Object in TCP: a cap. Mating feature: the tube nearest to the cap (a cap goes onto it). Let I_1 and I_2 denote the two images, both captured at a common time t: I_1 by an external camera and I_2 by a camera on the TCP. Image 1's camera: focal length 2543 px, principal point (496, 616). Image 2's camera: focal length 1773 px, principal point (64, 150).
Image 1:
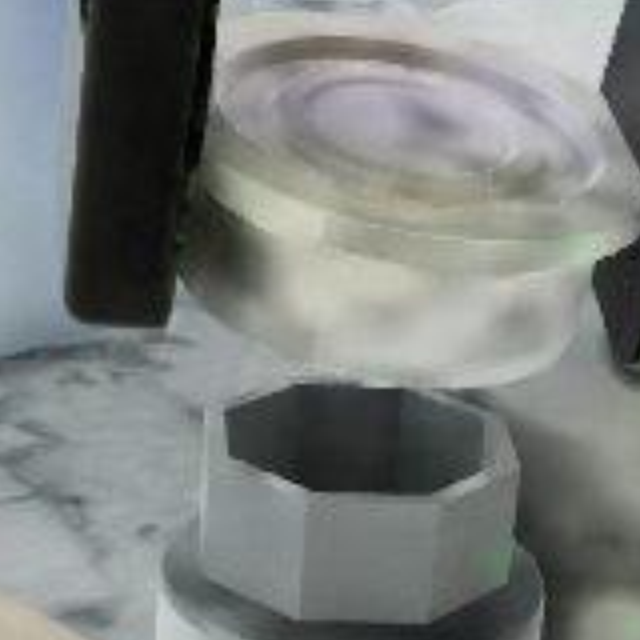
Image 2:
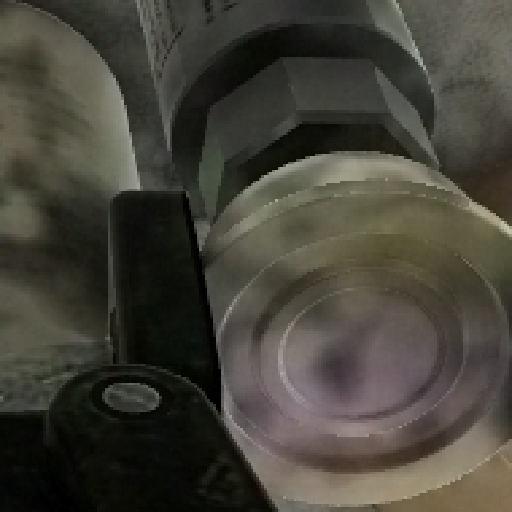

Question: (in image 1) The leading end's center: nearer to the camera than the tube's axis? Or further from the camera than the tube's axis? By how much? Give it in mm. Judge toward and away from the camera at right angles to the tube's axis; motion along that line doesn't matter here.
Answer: 1 mm further
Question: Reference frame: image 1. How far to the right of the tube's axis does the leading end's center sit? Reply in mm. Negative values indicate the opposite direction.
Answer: 0
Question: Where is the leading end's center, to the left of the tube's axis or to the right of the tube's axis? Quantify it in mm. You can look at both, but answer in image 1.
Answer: 0 mm
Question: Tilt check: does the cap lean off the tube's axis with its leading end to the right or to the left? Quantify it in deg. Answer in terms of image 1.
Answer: 6.7° left
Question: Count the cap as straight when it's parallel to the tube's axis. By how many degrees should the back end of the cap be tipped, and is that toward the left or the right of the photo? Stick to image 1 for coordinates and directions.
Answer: 6.7°, toward the left.
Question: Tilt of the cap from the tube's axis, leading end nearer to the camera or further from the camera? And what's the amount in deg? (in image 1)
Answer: 6.2° further
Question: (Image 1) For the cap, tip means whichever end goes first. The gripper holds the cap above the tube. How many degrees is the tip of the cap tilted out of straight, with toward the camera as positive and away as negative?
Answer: -6.2°
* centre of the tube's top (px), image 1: (360, 437)
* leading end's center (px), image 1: (376, 287)
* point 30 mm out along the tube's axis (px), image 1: (390, 23)
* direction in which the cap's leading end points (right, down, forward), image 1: [-0.21, 0.82, 0.54]
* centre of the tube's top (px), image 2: (324, 199)
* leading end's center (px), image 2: (343, 277)
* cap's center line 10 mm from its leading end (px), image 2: (357, 339)
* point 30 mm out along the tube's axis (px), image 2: (393, 415)
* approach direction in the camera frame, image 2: [-0.09, -0.61, 0.79]
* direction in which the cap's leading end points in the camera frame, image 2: [0.01, -0.51, 0.86]
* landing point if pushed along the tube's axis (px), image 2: (320, 203)
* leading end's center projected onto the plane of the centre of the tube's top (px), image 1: (365, 434)
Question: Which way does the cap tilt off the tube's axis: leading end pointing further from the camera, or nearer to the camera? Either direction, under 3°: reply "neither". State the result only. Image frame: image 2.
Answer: further
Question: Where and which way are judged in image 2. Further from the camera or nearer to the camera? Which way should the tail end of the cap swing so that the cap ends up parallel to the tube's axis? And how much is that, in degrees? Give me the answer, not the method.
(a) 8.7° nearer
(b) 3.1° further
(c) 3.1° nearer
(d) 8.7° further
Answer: d
